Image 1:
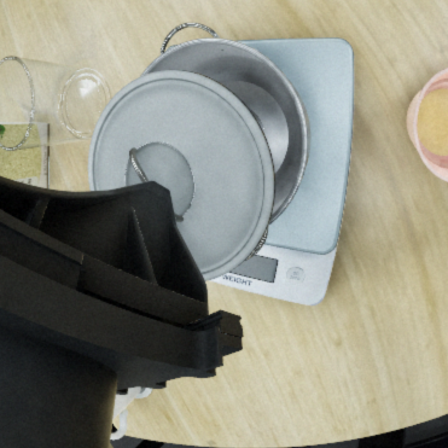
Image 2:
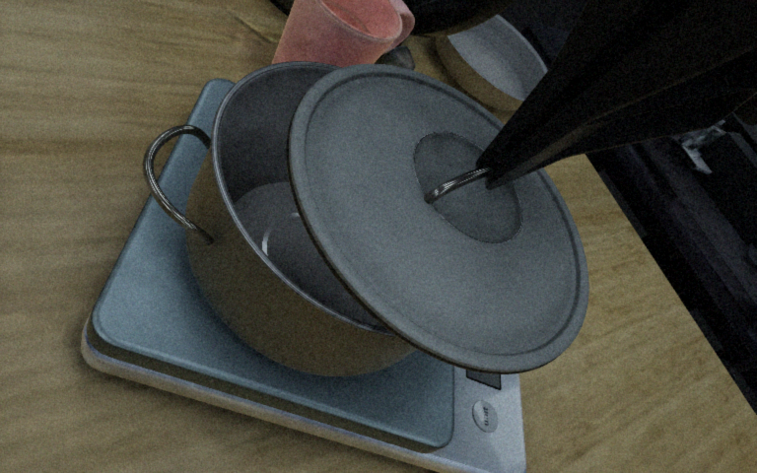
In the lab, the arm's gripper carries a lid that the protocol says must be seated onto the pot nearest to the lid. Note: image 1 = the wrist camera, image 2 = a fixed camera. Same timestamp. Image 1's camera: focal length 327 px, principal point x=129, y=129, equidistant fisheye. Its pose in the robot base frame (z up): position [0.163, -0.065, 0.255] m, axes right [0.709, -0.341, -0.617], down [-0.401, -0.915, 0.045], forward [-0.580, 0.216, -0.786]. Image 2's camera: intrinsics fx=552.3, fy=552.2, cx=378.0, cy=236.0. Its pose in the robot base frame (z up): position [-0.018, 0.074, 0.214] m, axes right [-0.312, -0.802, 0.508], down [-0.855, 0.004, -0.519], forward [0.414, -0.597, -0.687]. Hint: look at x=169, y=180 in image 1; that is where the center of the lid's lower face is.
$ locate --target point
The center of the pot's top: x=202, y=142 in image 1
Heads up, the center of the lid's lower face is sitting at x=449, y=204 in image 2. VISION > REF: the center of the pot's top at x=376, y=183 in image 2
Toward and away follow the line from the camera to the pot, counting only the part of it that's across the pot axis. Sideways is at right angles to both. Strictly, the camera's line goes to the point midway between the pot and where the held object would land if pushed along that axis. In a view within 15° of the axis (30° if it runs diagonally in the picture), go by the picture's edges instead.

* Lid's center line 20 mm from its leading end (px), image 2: x=486, y=170
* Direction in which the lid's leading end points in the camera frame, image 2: [-0.50, 0.51, 0.70]
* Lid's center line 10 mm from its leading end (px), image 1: x=159, y=183
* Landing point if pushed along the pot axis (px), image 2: x=422, y=229
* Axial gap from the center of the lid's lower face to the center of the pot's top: 16.4 mm
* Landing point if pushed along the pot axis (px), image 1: x=183, y=175
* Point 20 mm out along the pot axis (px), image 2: x=406, y=149

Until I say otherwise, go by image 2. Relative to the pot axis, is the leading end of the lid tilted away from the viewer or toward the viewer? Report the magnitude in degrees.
Away, 1°

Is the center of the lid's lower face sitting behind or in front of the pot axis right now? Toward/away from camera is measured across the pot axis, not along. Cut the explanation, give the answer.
In front
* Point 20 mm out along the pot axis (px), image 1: x=186, y=145
